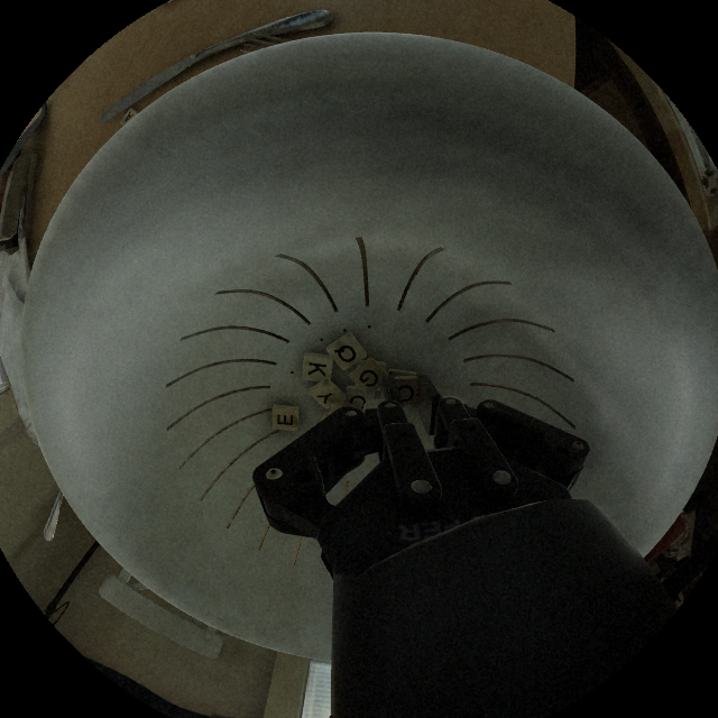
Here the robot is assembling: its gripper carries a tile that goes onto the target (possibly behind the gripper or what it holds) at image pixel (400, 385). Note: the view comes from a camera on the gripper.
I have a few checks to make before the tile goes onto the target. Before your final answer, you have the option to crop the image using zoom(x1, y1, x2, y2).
zoom(340, 310, 460, 430)
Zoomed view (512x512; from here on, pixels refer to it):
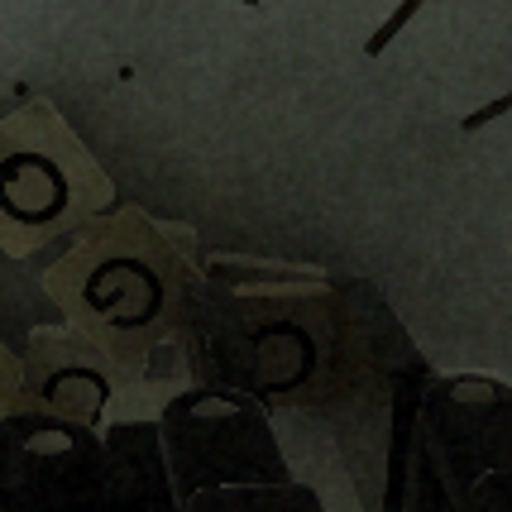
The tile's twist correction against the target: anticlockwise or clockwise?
The twist correction is clockwise.
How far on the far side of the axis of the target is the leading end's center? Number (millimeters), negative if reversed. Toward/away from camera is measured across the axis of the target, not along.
-0.4
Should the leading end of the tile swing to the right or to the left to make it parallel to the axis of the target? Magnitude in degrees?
5.0 deg right
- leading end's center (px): x=272, y=341
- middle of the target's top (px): x=259, y=324
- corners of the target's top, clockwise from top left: x=208, y=260, x=331, y=277, x=306, y=386, x=188, y=370
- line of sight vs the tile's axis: 27.7 deg
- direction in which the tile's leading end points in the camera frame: [-0.02, -0.33, 0.94]
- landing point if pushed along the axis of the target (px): x=268, y=320
